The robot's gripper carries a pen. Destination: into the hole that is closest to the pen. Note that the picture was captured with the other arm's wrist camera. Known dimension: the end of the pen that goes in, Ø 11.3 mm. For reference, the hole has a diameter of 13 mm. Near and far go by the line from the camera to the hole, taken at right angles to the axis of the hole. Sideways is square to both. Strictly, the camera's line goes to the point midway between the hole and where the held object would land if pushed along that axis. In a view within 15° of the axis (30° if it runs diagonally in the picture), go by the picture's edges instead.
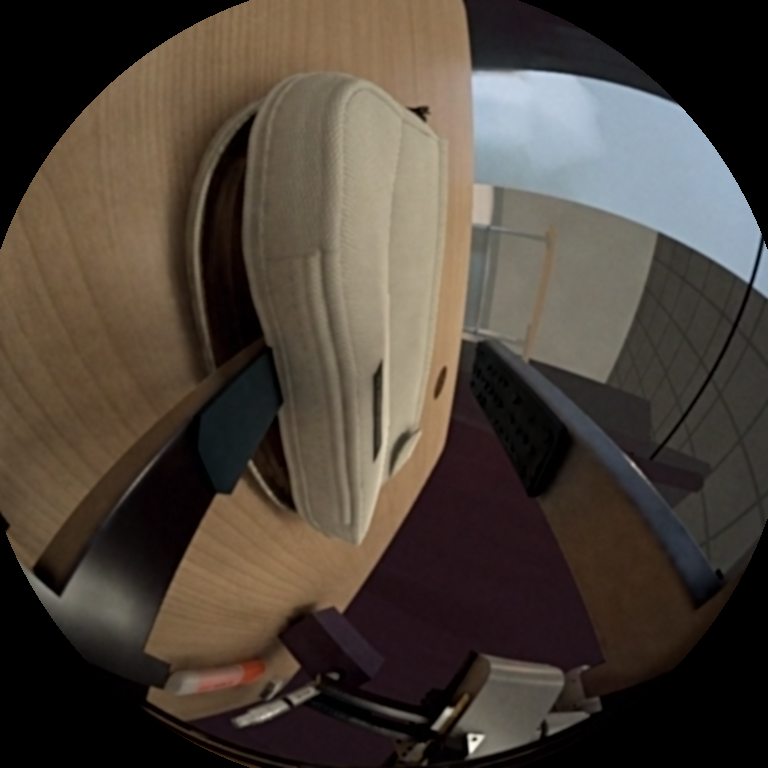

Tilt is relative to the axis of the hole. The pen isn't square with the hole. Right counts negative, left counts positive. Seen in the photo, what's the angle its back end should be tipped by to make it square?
-5°
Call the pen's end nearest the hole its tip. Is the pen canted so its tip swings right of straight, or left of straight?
Right
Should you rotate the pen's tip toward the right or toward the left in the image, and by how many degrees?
Toward the left, 5°
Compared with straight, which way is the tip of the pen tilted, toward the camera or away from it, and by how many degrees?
Away from the camera, 4°
